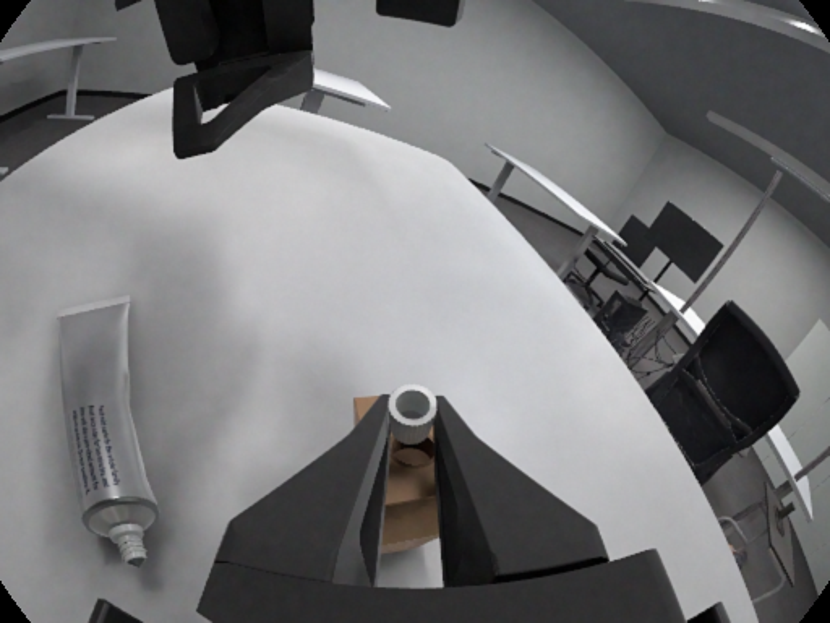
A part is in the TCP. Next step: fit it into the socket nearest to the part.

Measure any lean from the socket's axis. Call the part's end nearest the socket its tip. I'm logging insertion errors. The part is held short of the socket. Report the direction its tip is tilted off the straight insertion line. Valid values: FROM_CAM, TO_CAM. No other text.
FROM_CAM

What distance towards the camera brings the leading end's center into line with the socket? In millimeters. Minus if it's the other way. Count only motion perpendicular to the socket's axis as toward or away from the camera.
0

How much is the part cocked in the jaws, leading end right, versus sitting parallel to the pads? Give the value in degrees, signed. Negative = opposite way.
-3

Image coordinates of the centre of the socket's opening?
(413, 448)

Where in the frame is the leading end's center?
(410, 427)

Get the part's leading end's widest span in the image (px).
40 px

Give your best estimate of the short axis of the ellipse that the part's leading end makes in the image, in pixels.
35 px

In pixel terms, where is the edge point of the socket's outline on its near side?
(411, 464)

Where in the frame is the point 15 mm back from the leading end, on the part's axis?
(412, 406)

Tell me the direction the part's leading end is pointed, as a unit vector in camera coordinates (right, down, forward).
[-0.07, 0.73, 0.68]

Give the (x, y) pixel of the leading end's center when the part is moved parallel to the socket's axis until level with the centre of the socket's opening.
(407, 446)
